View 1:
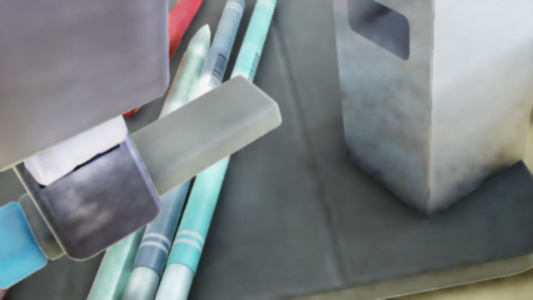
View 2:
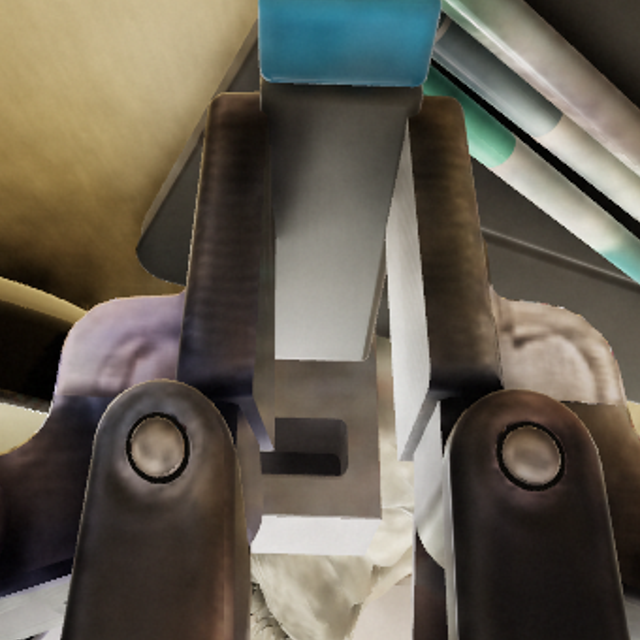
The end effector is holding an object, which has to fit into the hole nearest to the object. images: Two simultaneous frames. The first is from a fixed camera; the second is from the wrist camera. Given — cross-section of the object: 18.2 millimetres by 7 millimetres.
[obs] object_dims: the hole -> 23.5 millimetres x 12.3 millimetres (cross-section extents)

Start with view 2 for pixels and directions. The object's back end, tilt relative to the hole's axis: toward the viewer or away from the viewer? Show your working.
Leading end at (317, 346)
50 mm back along its center line: (335, 140)
If it were straight, that would be at (331, 164)
The difference has a component of 25.4 px away from the viewer
At about 6.31 px/mm, that's 25.4 / 6.31 = 4.0 mm
Its back end leans asin(4.0 / 50) = 5° that way, so its leading end points toward the viewer
Answer: away
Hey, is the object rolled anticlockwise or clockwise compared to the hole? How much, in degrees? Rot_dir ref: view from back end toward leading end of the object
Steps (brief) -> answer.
Across its leading end, its midline runs from (266, 344) to (367, 347)
Matched to the hole, that would run from (266, 344) to (367, 347)
So it's rolled about 0°
Answer: 0°
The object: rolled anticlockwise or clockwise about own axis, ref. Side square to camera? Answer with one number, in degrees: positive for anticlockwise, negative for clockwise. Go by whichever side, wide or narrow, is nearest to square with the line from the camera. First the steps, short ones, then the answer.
Across its leading end, its midline runs from (266, 344) to (367, 347)
Square to the camera, that would run from (266, 341) to (367, 350)
So it's rolled about 4° anticlockwise
Answer: +4
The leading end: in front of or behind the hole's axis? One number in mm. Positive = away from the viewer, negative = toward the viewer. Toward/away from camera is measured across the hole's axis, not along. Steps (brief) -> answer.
View 2: leading end at (317, 346), hole at (292, 445)
View 1: leading end at (262, 96), hole at (376, 23)
Let g be the gap along the axis, d the offset away from view 2's camera, and s the offset to the right in view 2
s ≈ 3.8 mm
In view 2 it looks 17.3 mm out along the axis: 0.31 g + 0.95 d - 0.04 s = 17.3
In view 1 it looks 31.9 mm out along the axis: 0.84 g + 0.34 d + 0.43 s = 31.9
Solving: g = 32.9 mm, d = 7.6 mm
Answer: +7.6
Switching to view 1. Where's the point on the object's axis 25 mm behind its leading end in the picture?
(173, 148)
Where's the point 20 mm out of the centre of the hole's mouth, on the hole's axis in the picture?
(311, 55)
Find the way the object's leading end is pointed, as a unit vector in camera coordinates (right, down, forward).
[0.82, -0.50, 0.27]
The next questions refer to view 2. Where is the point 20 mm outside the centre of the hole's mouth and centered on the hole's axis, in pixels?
(293, 411)
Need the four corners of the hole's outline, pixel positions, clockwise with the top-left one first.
(239, 416), (347, 419), (348, 476), (234, 473)
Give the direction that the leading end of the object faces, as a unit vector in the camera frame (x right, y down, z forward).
[-0.03, 0.60, 0.80]
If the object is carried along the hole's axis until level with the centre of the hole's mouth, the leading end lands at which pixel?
(311, 412)
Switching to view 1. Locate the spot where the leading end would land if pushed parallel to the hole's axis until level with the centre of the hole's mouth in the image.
(367, 43)
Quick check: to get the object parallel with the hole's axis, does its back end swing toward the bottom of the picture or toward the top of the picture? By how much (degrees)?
3° up
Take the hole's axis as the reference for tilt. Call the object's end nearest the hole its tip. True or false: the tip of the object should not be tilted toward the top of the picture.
True
